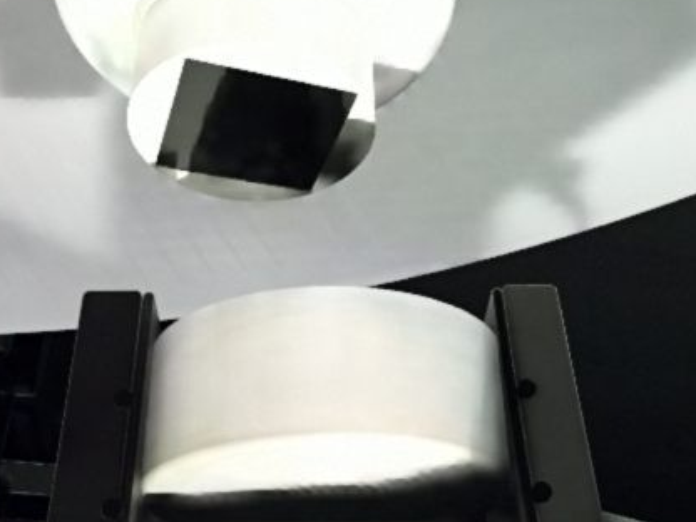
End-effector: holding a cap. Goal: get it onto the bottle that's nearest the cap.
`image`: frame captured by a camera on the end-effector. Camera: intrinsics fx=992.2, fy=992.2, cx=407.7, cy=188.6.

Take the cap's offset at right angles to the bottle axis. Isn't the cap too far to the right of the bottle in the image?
Yes
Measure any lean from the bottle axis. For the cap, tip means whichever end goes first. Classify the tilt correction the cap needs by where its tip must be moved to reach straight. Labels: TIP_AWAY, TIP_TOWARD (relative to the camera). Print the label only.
TIP_AWAY
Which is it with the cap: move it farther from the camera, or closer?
Move it closer to the camera, 6 mm.
